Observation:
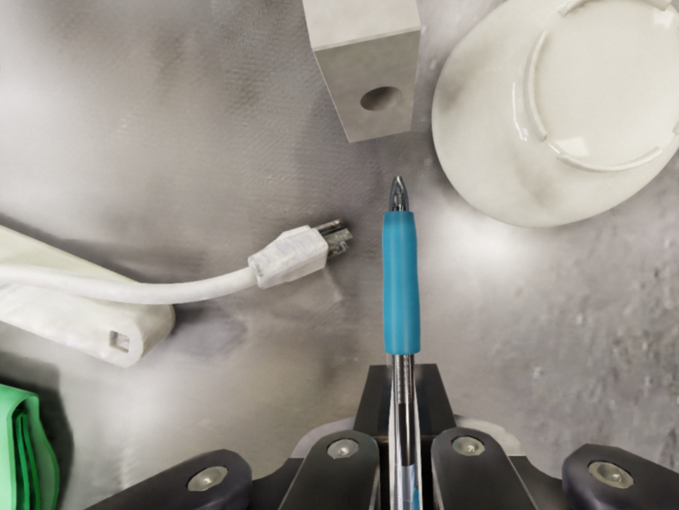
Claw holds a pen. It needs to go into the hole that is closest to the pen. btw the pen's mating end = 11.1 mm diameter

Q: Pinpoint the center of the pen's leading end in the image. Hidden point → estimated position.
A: (397, 177)
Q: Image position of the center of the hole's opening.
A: (381, 99)
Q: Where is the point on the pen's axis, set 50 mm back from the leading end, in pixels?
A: (402, 336)
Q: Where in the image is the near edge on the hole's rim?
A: (379, 87)
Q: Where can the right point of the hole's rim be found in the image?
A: (402, 94)
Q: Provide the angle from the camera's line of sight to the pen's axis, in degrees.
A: 70.9°
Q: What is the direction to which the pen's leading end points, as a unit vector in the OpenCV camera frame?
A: [-0.03, -0.99, 0.16]
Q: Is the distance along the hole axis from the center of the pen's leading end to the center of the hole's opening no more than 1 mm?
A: No
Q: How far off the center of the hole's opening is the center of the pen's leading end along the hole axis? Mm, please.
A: 29.0 mm
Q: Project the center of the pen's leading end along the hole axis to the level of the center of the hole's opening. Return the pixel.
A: (380, 94)
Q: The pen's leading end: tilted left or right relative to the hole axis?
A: Right
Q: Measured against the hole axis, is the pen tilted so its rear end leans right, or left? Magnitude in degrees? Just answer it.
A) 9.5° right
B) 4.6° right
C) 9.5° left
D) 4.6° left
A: C
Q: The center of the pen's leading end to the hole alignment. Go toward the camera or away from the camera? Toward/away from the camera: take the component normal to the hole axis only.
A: Away
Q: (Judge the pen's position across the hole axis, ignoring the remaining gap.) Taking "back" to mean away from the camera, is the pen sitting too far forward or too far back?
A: too far forward
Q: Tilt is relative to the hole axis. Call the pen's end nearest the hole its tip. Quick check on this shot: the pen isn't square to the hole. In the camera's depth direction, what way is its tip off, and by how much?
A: Away from the camera, 4.2°
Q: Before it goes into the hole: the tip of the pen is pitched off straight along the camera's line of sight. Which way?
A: Away from the lens
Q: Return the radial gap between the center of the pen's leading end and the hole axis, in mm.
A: 3.1 mm
